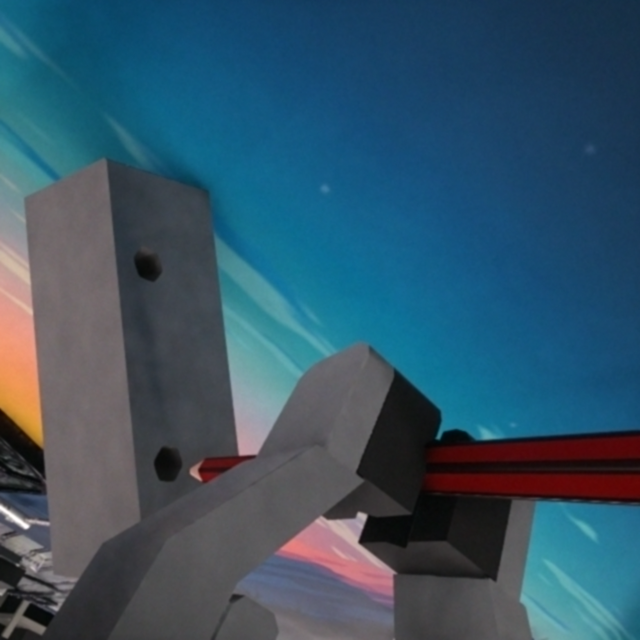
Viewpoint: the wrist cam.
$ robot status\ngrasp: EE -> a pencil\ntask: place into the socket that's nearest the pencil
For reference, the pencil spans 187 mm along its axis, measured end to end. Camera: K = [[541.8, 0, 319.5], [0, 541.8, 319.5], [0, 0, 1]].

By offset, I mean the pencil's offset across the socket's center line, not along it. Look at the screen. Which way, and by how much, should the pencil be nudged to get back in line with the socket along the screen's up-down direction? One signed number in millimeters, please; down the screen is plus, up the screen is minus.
-2.3 mm
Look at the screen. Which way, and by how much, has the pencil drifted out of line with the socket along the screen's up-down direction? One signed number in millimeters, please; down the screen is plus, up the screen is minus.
+2.3 mm
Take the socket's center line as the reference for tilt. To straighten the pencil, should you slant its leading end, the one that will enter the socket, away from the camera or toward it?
toward
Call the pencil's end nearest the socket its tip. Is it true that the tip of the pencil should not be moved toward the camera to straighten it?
No
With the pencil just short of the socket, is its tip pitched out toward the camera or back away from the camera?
Back away from the camera
